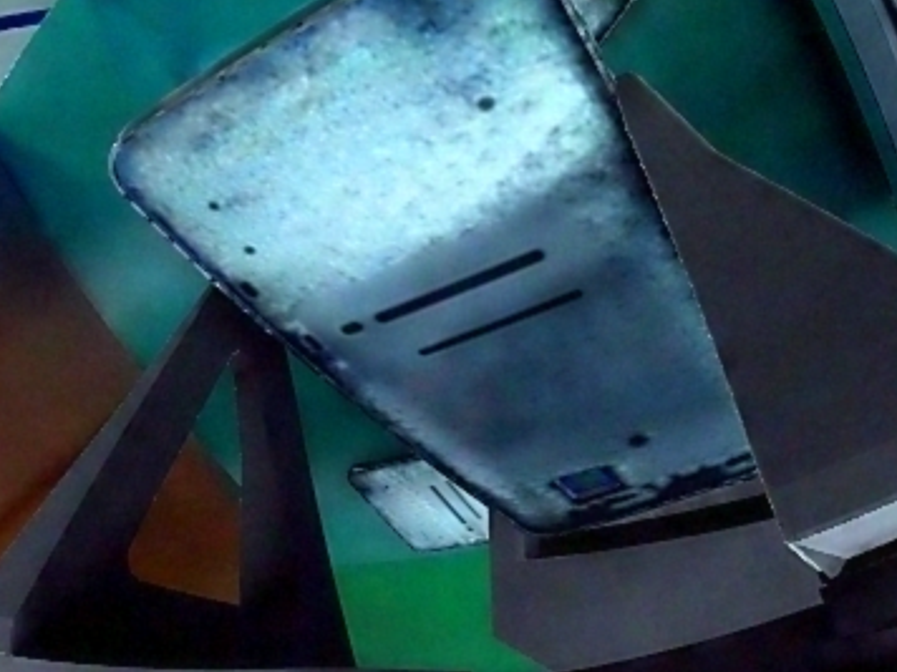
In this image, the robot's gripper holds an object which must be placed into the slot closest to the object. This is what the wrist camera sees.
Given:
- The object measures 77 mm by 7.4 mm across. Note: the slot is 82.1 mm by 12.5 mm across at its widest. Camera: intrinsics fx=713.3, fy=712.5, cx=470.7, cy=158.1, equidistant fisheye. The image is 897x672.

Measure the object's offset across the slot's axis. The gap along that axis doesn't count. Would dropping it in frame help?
Yes

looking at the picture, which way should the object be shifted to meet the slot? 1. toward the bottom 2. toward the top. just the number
1

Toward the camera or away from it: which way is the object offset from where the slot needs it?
Toward

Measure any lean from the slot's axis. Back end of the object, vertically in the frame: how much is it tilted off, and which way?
16°, up

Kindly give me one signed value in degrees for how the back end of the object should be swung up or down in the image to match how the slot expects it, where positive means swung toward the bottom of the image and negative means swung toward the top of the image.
+16°

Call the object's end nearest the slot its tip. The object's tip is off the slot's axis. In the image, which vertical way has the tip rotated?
Down

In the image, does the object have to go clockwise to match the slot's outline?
Yes.
